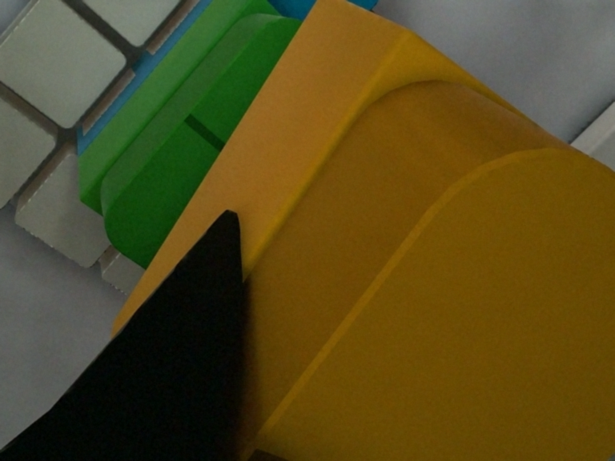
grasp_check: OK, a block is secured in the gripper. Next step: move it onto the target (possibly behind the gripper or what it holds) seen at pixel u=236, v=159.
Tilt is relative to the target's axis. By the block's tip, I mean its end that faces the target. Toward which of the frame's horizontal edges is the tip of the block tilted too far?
Toward the top edge
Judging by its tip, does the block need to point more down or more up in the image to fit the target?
down
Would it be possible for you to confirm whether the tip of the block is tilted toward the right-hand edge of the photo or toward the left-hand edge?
It is tilted toward the right-hand edge.
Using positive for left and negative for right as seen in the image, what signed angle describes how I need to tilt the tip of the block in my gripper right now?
9.5°
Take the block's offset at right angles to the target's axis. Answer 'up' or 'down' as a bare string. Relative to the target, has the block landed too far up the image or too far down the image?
down
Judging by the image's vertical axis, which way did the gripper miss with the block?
Down
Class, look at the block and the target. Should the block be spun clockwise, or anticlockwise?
clockwise
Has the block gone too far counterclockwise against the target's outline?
Yes
